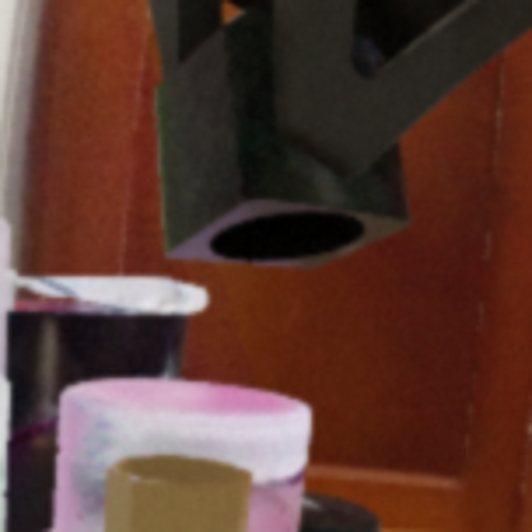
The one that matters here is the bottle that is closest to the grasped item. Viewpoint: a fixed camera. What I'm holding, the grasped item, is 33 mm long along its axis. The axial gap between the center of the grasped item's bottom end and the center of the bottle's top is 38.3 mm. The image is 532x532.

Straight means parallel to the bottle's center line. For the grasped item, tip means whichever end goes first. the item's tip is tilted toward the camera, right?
yes
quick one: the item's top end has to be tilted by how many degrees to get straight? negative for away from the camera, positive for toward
+15°
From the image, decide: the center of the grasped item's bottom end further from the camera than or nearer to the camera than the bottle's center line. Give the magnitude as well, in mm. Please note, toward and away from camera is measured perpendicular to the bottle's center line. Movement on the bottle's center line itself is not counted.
Can't tell exactly from this view: somewhere between 1.0 mm nearer and 10.0 mm further. A closer look or another angle would help.
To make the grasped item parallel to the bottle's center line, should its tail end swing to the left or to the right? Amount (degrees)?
12 degrees right
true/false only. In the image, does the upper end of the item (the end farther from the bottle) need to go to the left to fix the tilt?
false
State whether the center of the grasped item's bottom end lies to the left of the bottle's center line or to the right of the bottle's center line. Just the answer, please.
Right
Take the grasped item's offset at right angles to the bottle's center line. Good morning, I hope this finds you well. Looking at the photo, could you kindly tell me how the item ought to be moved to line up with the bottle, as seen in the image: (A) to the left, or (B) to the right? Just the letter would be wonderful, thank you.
A
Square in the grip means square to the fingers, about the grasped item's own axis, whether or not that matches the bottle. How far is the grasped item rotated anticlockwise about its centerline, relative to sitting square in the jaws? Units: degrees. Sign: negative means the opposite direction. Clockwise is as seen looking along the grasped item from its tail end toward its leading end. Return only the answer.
-1
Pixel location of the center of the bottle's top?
[180, 469]
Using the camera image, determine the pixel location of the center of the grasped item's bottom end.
[287, 238]
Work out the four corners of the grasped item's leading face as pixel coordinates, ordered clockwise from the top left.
[160, 258], [251, 197], [417, 222], [314, 269]
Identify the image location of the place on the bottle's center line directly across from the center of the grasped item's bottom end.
[205, 227]
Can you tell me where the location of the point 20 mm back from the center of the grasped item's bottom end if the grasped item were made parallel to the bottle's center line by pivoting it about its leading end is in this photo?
[303, 118]
